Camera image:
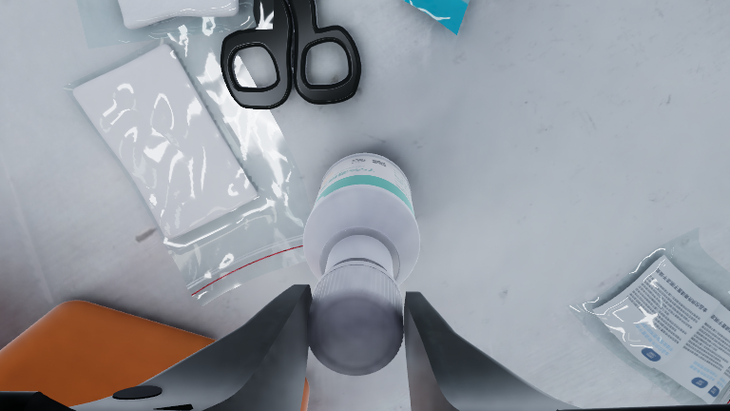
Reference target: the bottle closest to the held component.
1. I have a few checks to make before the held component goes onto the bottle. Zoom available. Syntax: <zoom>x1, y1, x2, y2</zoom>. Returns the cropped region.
<zoom>290, 240, 420, 370</zoom>
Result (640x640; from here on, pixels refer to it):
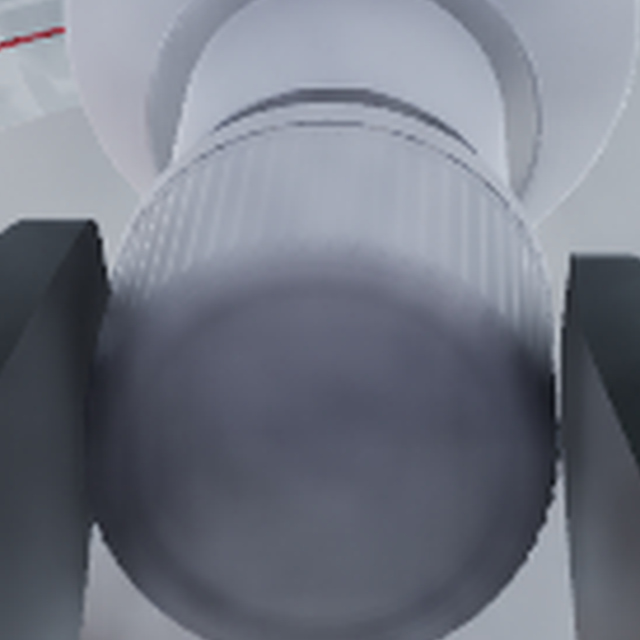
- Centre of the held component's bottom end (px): [331, 307]
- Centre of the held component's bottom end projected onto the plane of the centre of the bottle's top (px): [333, 284]
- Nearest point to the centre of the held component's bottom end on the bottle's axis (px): [332, 270]
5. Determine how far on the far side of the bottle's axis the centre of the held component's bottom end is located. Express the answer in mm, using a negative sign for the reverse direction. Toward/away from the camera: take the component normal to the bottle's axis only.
2.6
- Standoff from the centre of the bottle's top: 3.0 mm
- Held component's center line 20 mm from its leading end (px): [317, 464]
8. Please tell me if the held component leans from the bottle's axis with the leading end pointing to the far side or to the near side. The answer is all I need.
Far side
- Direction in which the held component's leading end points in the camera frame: [0.03, -0.26, 0.97]
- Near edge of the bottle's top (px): [346, 85]
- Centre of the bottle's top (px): [334, 247]
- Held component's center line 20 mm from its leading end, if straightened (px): [318, 485]
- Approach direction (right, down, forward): [0.02, -0.32, 0.95]
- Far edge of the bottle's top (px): [322, 402]
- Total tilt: 4°
